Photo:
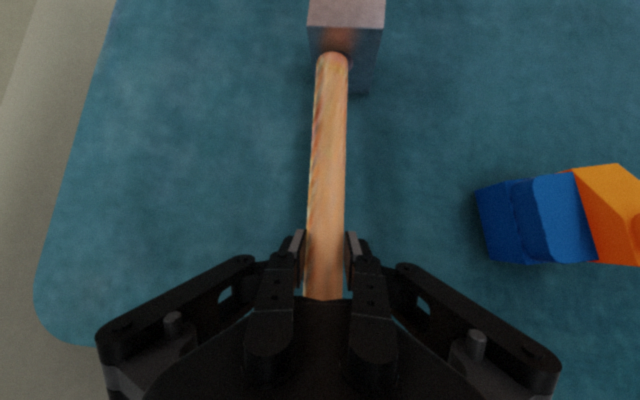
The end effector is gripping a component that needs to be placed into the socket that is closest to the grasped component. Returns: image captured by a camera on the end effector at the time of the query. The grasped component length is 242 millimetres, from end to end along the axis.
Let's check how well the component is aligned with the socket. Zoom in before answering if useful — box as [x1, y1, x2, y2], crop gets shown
[250, 0, 450, 200]
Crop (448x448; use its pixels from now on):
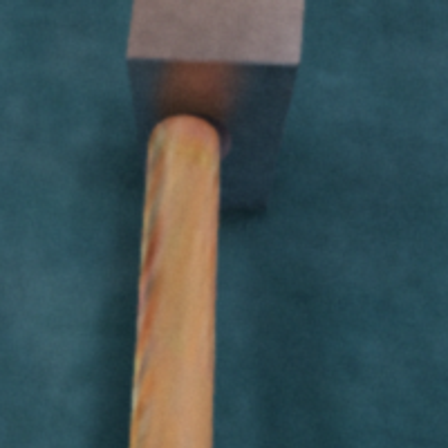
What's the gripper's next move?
Tilt the component's back end 3° to the left and 4° further from the camera, pivoting on its leading end. Shift the component 4.0 mm to the right and 6.6 mm further from the camera. Then slide it straight in.
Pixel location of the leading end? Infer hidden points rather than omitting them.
[184, 142]
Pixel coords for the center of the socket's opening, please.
[194, 142]
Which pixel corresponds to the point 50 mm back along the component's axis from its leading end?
[179, 264]
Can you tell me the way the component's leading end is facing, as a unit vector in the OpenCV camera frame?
[0.05, -0.97, 0.22]
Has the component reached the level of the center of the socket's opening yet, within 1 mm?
no
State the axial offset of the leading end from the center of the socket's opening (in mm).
6.1 mm
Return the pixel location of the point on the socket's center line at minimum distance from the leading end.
[193, 156]
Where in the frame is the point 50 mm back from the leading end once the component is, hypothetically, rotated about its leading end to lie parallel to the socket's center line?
[170, 269]
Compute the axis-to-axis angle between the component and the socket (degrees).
5°
